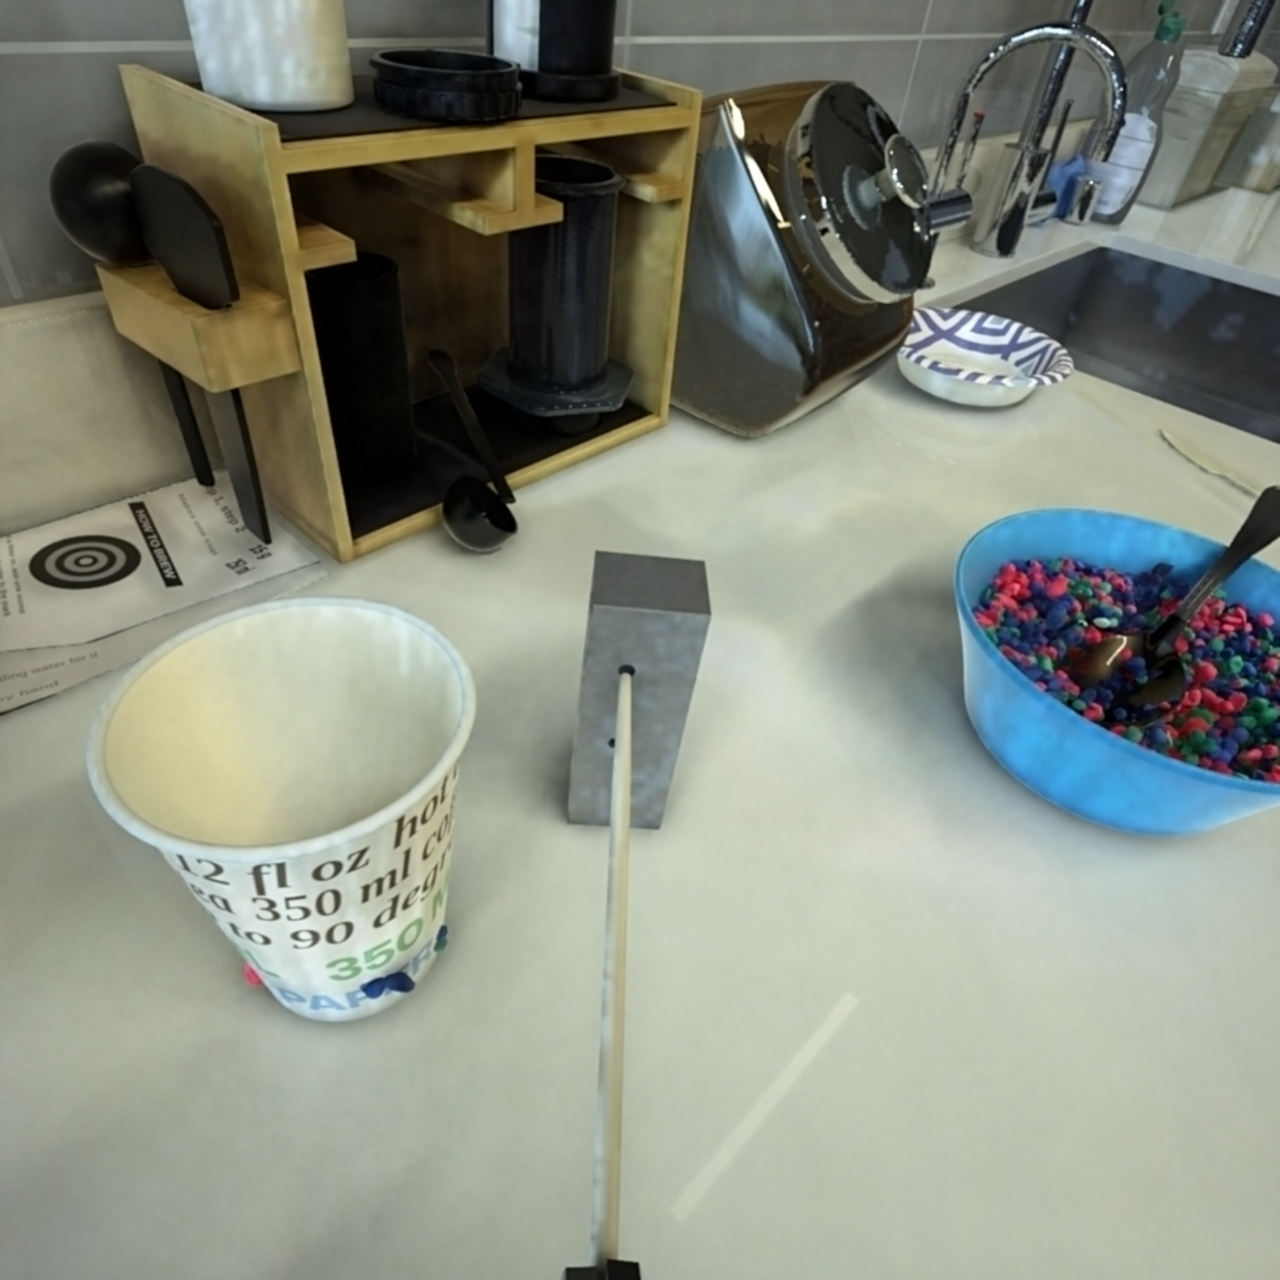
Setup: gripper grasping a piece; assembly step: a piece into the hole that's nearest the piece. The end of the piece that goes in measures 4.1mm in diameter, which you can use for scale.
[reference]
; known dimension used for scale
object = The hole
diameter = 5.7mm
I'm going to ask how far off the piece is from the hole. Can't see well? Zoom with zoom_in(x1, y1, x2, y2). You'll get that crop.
zoom_in(590, 640, 690, 740)
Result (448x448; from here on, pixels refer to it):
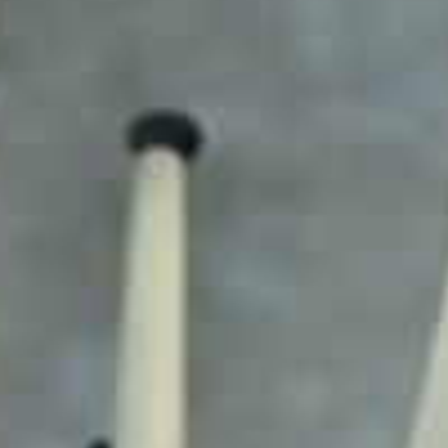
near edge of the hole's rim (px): [164, 110]

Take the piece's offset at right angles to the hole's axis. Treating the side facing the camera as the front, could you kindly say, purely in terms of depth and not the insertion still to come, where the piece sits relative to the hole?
Behind it
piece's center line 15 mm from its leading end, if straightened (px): [159, 312]
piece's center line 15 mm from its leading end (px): [153, 309]
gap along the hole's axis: 0.2 mm

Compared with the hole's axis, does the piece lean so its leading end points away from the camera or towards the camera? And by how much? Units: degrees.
1° away
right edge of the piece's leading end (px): [182, 162]
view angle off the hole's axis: 44°
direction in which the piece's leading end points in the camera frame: [0.01, -0.65, 0.76]
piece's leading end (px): [158, 161]
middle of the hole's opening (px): [164, 139]
